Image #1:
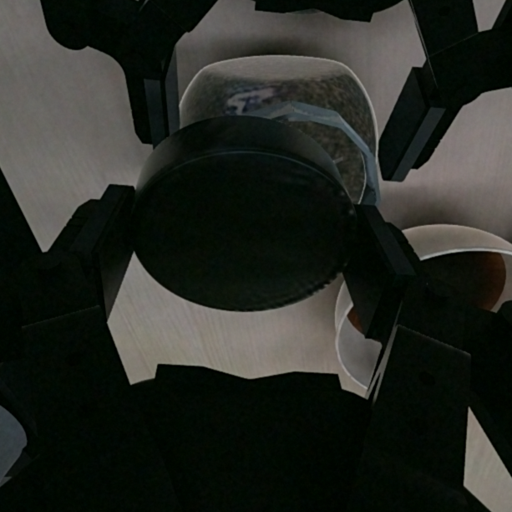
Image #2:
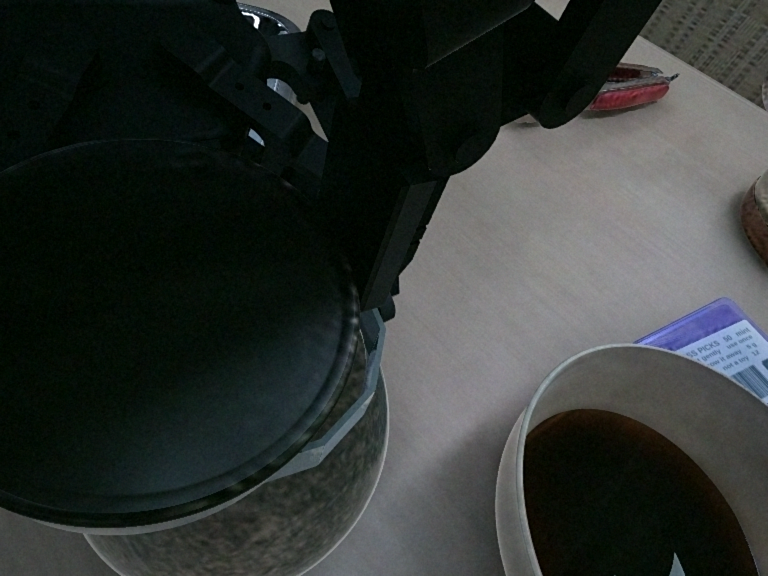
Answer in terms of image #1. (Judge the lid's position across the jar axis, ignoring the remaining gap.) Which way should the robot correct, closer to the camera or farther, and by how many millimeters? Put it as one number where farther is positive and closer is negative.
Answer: +2 mm
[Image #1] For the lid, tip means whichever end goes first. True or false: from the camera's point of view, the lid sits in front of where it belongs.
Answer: True
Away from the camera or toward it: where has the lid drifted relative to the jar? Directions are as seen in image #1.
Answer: Toward it
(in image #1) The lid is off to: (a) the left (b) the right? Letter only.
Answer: a
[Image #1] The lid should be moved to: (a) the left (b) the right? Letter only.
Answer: b
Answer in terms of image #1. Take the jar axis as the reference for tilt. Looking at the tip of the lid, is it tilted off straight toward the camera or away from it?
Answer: Toward
